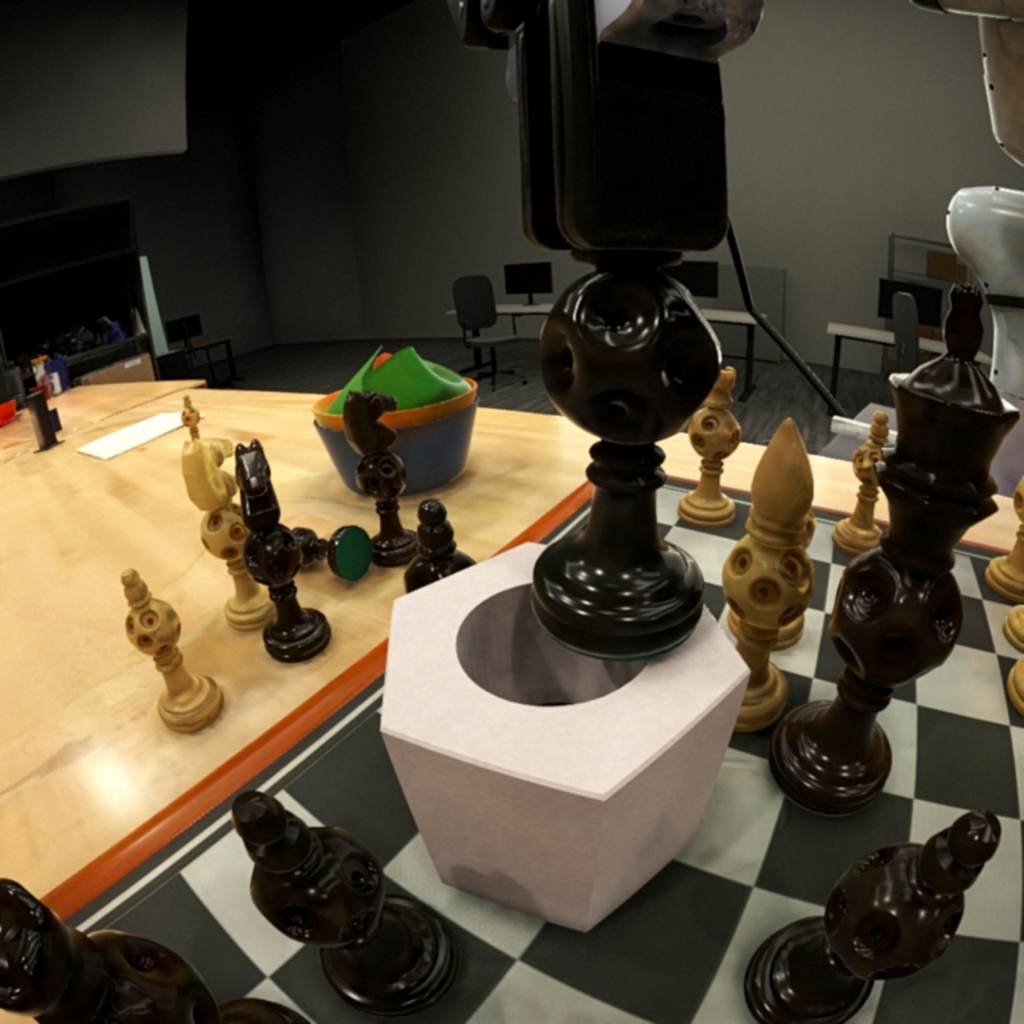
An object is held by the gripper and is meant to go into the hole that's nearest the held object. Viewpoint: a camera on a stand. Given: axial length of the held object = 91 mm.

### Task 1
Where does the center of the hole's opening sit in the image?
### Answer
(555, 635)

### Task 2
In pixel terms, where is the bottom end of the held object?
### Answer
(618, 604)

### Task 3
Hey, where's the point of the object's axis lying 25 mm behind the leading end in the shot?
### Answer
(626, 481)

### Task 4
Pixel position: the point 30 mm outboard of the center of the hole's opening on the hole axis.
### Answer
(550, 481)

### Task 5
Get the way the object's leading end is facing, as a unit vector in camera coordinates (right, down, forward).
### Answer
[0.05, 0.89, 0.45]

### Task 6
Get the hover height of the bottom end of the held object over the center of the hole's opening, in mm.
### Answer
2

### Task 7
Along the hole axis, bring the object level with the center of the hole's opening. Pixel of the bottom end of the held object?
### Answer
(617, 615)

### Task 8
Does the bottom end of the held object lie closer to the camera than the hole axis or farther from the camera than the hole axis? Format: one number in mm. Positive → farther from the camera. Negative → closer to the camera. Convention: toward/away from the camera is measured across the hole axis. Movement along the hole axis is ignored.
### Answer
6

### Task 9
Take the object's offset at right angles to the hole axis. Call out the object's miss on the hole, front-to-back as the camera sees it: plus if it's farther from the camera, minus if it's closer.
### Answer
+6 mm

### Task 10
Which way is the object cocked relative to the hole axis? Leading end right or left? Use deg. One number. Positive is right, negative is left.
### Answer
-1

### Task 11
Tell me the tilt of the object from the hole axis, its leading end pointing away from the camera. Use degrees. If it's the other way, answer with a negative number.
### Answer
0

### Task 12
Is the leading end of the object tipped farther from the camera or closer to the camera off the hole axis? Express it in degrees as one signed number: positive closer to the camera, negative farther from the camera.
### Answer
0
